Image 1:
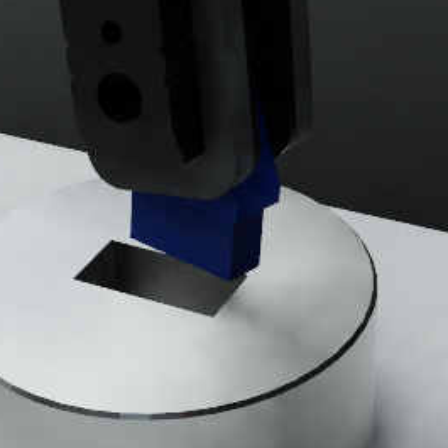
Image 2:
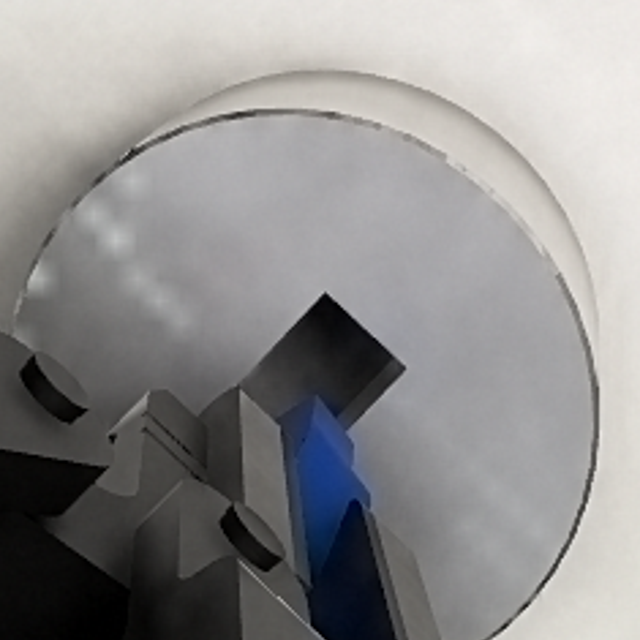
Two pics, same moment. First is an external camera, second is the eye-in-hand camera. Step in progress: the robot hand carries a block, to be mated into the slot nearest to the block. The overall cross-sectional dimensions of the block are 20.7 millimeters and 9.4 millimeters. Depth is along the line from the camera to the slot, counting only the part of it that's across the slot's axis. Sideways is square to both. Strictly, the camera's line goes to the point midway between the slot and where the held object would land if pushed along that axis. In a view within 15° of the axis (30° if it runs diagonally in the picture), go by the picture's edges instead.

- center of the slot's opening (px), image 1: (160, 277)
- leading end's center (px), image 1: (193, 251)
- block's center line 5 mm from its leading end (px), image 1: (195, 218)
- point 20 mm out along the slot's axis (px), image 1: (152, 153)
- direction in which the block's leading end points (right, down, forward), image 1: [-0.04, 0.87, 0.48]
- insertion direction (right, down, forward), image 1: [0.06, 0.82, 0.58]
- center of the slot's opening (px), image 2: (292, 407)
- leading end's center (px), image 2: (260, 466)
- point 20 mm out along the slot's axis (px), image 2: (257, 477)
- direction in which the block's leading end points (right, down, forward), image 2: [0.10, -0.20, 0.97]
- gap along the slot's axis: 5 mm
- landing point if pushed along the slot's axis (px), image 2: (269, 449)
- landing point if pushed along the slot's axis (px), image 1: (195, 280)
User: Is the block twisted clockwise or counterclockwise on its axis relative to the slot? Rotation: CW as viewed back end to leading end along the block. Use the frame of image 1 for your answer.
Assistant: clockwise
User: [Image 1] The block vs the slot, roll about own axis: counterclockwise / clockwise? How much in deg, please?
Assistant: clockwise, 13°
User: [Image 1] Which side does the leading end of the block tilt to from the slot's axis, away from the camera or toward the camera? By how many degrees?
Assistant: toward, 6°
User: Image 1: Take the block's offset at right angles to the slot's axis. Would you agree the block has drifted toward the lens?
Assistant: Yes
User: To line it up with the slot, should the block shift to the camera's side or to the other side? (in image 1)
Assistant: the other side
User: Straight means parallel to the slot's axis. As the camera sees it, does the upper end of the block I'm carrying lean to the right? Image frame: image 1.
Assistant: Yes
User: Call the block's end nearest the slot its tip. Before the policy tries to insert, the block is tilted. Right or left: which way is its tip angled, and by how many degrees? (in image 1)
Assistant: Left, 5 degrees
